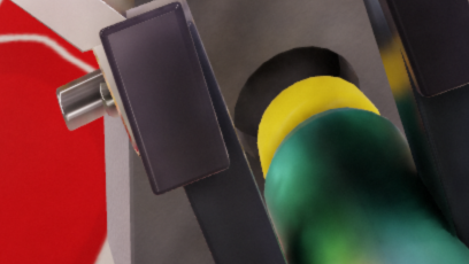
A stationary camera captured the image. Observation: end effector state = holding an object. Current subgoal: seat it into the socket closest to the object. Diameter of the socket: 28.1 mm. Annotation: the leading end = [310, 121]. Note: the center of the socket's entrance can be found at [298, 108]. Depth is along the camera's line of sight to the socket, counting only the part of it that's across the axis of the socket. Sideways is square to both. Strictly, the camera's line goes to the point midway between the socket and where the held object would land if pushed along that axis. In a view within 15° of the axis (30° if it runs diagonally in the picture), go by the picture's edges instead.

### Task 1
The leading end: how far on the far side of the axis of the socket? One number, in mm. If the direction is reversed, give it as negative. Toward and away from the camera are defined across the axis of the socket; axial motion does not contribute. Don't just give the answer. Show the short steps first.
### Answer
Leading end at [310, 121], socket at [298, 108]
Gap along the axis ≈ 8.3 mm
Pushed straight in, it lands at [296, 100]
Its miss has a component of 7.9 px toward the camera
Scale that way ≈ 3.93 px/mm
Offset = 7.9 / 3.93 = 2.0 mm
=> -2.0

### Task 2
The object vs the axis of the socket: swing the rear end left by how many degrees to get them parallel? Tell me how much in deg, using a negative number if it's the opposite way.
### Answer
-3

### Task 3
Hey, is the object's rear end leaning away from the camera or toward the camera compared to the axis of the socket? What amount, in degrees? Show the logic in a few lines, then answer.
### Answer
Leading end at [310, 121]
30 mm back along its center line: [368, 221]
If it were straight, that would be at [371, 209]
The difference has a component of 8.0 px away from the camera
At about 4.2 px/mm, that's 8.0 / 4.2 = 1.9 mm
Its rear end leans asin(1.9 / 30) = 4° that way, so its leading end points toward the camera
=> away, 4 deg

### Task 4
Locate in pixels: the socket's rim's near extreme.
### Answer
[265, 60]

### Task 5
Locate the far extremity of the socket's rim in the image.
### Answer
[329, 151]

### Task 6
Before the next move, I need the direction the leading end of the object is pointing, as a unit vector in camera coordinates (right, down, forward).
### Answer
[-0.36, -0.53, 0.77]
